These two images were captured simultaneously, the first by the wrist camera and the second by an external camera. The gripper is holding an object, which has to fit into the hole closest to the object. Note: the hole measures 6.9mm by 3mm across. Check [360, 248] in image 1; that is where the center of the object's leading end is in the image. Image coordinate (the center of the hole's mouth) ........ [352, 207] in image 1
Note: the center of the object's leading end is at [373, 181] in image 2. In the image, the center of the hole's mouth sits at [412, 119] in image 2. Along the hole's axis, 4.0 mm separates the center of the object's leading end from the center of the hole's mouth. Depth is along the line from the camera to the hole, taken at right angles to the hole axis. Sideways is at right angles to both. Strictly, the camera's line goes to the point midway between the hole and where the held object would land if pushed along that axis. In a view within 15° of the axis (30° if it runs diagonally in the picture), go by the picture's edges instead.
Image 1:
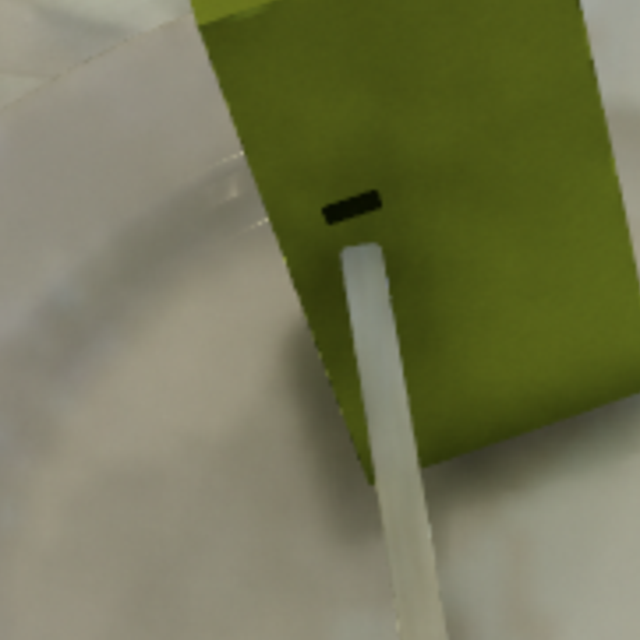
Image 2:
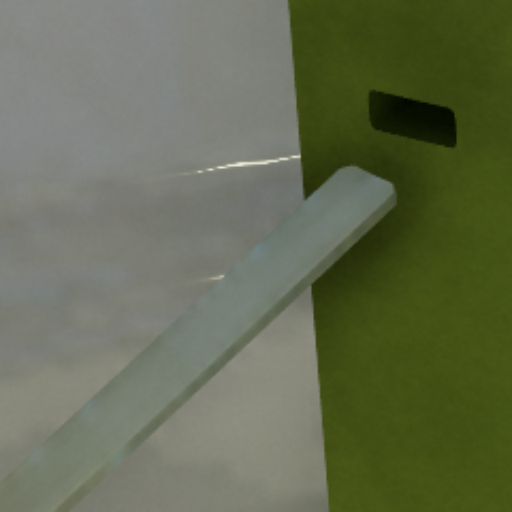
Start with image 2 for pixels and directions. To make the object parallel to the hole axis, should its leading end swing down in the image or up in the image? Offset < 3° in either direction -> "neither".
down
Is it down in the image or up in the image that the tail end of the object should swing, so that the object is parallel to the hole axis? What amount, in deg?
5° up
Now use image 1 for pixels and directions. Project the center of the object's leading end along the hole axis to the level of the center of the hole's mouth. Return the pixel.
[353, 227]
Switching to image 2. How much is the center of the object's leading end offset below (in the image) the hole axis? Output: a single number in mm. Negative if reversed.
1.8
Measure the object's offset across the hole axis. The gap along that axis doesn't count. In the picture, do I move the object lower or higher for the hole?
Move it higher in the picture.
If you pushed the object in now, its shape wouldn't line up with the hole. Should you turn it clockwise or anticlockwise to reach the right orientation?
Turn it anticlockwise.
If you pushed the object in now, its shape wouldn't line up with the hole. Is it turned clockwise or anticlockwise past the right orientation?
It's turned clockwise past it.
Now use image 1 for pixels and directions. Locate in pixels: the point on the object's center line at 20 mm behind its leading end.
[382, 394]
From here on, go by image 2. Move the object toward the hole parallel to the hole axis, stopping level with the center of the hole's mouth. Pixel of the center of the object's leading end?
[407, 156]
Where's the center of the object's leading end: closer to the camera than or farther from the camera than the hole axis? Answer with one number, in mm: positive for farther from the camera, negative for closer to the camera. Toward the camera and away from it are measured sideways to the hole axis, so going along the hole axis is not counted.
2.4
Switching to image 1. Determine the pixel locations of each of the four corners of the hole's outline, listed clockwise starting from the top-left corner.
[320, 207], [377, 188], [383, 207], [327, 226]
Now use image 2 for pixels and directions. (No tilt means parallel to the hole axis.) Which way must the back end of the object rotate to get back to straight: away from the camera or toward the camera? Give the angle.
Toward the camera, 16°
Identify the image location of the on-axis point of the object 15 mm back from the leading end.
[226, 315]
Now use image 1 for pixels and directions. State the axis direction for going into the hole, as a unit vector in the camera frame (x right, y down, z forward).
[-0.17, -0.51, 0.84]
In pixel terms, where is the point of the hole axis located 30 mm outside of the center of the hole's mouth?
[411, 378]
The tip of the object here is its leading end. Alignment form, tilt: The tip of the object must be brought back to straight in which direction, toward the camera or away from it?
The tip must be brought back 14° away from the camera.
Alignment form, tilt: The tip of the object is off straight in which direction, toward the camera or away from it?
The tip is off straight by 14° toward the camera.
